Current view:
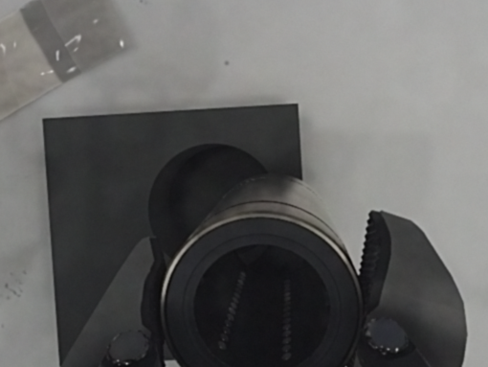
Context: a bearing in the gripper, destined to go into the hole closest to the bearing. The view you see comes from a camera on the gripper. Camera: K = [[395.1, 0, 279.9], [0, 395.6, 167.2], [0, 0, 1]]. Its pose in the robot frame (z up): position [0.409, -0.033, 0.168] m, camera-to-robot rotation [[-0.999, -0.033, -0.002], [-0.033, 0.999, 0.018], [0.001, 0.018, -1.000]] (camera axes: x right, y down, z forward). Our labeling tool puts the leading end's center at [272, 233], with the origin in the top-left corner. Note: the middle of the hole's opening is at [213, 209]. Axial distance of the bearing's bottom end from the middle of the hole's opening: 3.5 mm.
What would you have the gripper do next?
Tilt the bearing's rear end 5.7° up in the image, pivoting on its leading end. Shift the bearing 26 mm left and 10 mm up in the image. Then slide it straight in.
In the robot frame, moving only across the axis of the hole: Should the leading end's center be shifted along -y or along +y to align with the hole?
-y
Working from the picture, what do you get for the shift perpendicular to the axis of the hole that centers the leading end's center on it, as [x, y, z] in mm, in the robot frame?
[25.8, -9.1, 0.0]
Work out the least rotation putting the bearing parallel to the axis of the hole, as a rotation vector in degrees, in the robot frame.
[6, -1, 0]
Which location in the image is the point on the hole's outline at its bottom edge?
[213, 274]
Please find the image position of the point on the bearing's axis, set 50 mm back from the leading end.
[265, 280]
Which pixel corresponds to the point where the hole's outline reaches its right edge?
[279, 209]
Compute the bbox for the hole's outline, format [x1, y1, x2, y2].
[148, 143, 279, 274]
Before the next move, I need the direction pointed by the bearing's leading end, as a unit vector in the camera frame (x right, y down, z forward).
[0.02, -0.12, 0.99]
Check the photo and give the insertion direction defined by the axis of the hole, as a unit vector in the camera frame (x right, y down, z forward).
[0.00, -0.02, 1.00]
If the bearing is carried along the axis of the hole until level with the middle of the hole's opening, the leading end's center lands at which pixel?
[272, 232]
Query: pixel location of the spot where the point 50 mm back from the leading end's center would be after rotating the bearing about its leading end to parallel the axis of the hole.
[269, 264]
